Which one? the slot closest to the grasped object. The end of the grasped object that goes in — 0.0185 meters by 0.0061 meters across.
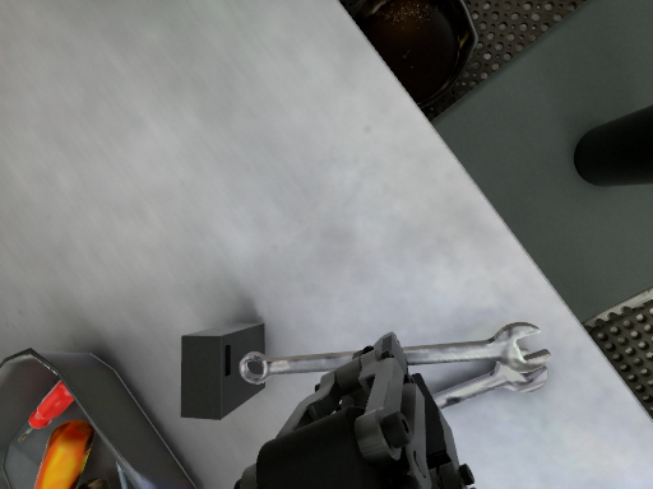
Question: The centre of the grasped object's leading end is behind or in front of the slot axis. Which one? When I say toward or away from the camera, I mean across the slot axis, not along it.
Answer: in front
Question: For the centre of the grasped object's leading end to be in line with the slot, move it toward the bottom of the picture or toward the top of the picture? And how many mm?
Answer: up, 4.8 mm
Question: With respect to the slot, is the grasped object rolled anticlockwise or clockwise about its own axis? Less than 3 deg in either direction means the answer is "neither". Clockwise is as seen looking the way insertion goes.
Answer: anticlockwise
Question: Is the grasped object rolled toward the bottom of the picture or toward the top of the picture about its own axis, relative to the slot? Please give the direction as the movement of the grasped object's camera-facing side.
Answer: down
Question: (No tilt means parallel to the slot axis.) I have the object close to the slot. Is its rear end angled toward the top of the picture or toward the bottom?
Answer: Top
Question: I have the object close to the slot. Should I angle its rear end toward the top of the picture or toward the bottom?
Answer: Bottom
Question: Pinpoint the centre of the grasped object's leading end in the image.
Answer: (240, 368)
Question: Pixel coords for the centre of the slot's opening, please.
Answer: (227, 360)
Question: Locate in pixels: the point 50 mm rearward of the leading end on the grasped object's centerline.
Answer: (321, 362)
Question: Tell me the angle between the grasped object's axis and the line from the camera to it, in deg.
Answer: 63 deg
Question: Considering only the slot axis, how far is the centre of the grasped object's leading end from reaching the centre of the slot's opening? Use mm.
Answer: 14.5 mm
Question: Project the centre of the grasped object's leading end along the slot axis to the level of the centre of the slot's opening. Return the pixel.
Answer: (219, 368)
